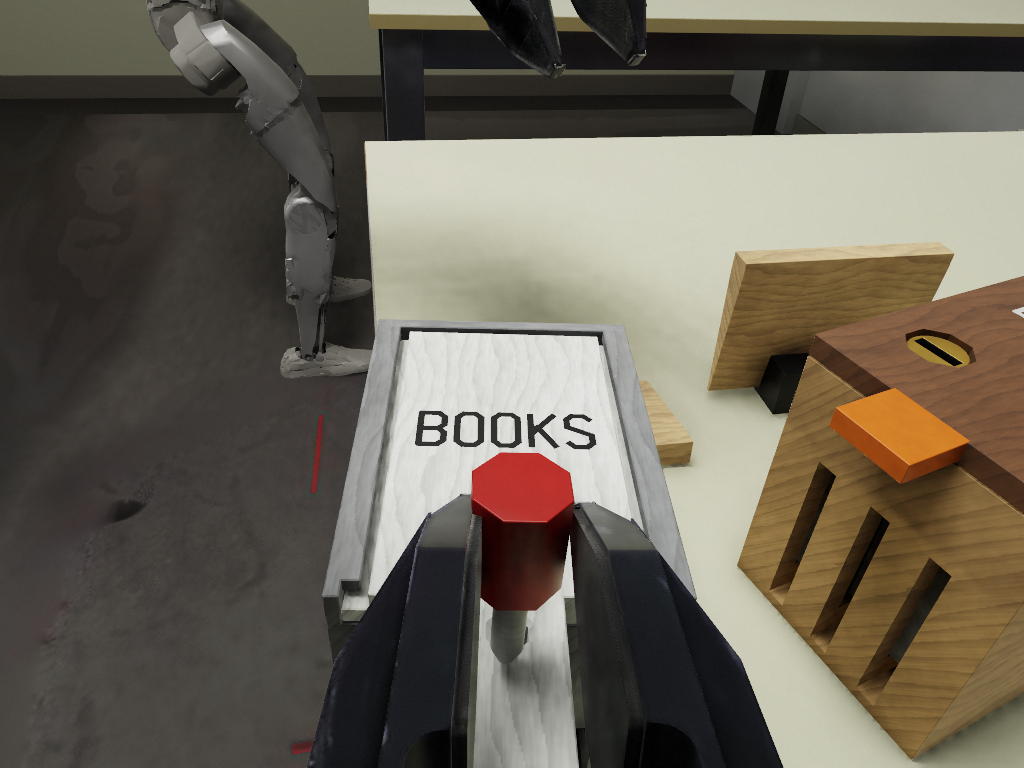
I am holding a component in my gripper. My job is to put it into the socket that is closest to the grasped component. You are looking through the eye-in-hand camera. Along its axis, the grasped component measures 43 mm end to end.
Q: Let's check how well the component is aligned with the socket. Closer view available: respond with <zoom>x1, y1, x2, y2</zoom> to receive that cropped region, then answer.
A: <zoom>400, 500, 640, 740</zoom>
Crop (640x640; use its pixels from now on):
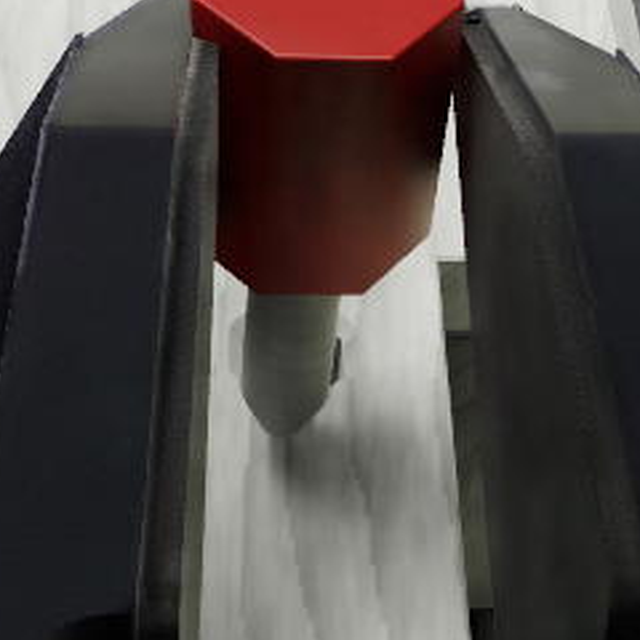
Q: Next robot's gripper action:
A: Move the component 7 mm away from the camera. Then push it straight in.
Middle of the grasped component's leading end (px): (281, 420)
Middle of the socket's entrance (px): (292, 348)
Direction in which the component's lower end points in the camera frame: [-0.06, 0.81, 0.59]
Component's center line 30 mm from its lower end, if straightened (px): (301, 125)
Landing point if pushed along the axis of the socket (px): (280, 439)
